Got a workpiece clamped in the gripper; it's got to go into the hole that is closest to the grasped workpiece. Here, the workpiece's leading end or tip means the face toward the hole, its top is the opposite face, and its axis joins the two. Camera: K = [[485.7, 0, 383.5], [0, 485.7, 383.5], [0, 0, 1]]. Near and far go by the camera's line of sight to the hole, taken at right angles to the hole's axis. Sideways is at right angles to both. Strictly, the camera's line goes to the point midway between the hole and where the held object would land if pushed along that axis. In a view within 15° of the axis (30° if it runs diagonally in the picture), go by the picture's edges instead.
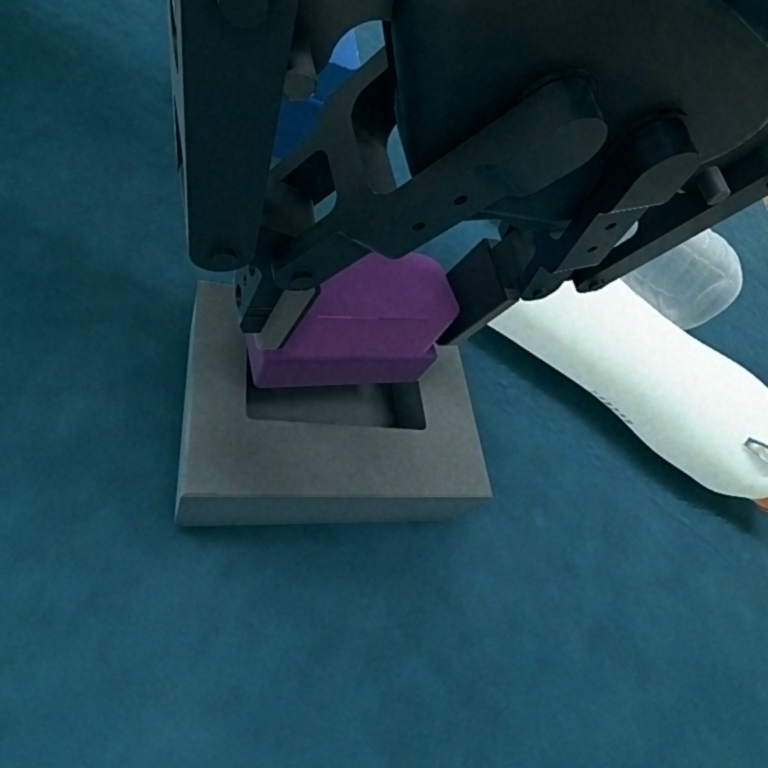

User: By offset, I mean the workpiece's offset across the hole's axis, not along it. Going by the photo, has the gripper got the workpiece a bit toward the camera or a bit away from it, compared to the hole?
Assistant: A bit away from the camera, 9.9 mm.
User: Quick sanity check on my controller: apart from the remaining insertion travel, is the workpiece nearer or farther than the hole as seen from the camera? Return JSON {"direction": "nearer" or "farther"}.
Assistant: {"direction": "farther"}
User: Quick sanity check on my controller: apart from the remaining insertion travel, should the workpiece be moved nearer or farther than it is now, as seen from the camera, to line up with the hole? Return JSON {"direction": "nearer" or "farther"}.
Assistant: {"direction": "nearer"}
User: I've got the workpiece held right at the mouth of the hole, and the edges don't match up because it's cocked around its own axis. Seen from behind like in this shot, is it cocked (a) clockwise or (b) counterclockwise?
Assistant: b
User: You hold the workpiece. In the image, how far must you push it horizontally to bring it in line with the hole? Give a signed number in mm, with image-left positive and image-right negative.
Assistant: -8.6 mm
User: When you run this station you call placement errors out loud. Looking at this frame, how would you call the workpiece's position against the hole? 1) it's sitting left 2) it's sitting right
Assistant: 1
